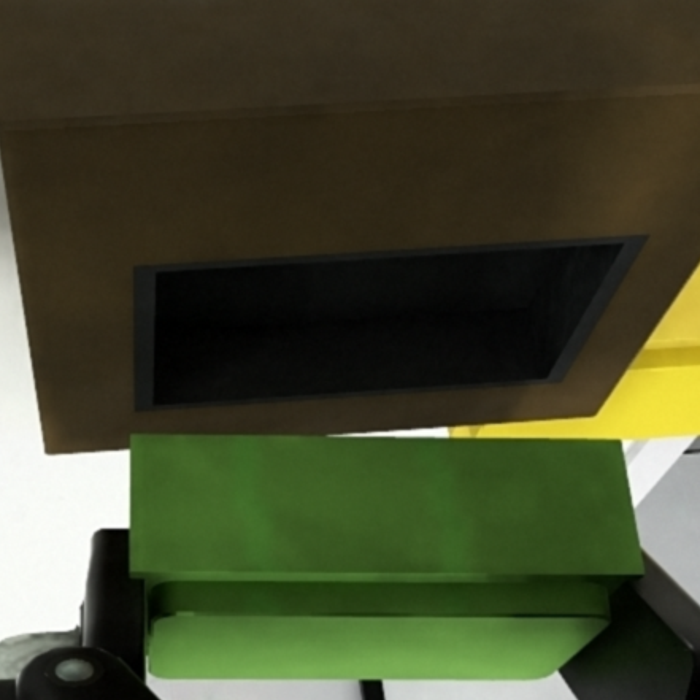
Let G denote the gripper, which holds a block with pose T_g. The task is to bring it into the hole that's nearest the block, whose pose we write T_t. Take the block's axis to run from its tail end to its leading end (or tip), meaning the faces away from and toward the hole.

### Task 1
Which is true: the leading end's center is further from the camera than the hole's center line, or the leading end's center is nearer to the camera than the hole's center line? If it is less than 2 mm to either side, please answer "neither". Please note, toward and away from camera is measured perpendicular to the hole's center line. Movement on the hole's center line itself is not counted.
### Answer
neither
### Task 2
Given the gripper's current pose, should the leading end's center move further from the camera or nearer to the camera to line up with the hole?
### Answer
Nearer
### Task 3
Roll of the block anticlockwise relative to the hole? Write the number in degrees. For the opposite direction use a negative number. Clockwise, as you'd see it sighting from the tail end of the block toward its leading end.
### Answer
-1
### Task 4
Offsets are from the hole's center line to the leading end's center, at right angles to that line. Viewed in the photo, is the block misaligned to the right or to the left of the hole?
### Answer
Left
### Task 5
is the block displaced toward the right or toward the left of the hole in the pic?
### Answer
toward the left
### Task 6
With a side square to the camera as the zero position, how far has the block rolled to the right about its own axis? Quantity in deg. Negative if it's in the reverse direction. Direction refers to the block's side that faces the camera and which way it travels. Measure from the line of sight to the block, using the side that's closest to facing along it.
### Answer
13
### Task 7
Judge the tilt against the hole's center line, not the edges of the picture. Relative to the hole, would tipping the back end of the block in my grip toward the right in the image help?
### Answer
Yes
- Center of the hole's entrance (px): (370, 330)
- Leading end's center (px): (354, 492)
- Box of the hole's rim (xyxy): [153, 243, 624, 405]
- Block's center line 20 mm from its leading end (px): (364, 623)
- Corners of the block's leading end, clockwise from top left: (130, 433), (621, 438), (538, 540), (129, 537)
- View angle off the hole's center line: 56°
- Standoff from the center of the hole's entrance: 25.3 mm
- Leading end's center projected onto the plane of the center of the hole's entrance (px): (328, 345)
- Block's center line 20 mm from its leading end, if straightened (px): (377, 622)
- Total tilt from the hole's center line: 5°
